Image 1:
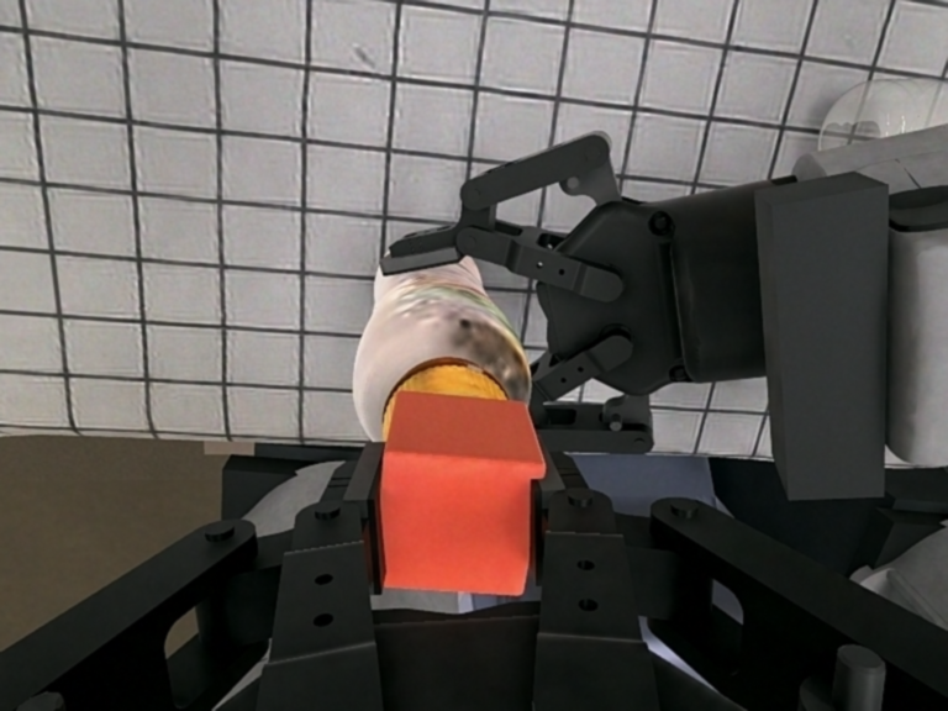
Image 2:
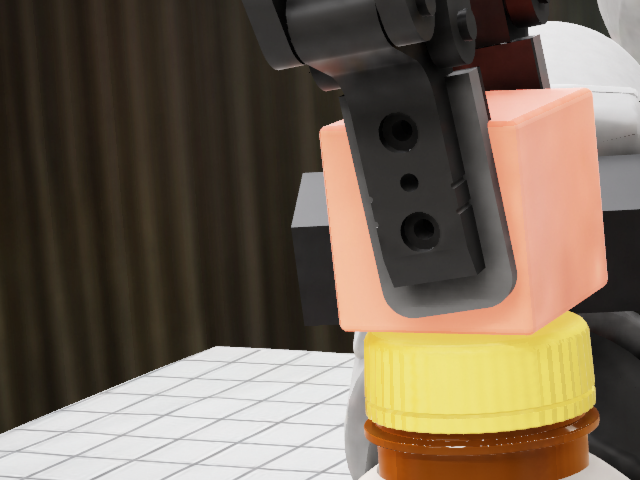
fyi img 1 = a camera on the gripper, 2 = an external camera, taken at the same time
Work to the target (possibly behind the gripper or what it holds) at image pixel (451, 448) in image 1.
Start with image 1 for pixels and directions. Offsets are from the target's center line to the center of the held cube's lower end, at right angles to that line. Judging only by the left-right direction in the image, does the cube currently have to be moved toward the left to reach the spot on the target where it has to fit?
Yes
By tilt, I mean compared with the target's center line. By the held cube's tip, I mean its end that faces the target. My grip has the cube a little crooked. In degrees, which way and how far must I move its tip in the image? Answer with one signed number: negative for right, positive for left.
3°
